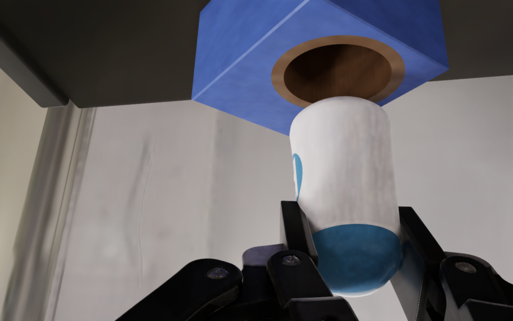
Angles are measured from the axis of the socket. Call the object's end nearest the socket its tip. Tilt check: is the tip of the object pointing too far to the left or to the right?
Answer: left
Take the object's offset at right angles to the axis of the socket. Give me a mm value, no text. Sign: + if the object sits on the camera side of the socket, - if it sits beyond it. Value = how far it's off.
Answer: -8.1
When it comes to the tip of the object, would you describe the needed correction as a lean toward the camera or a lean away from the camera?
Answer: Toward
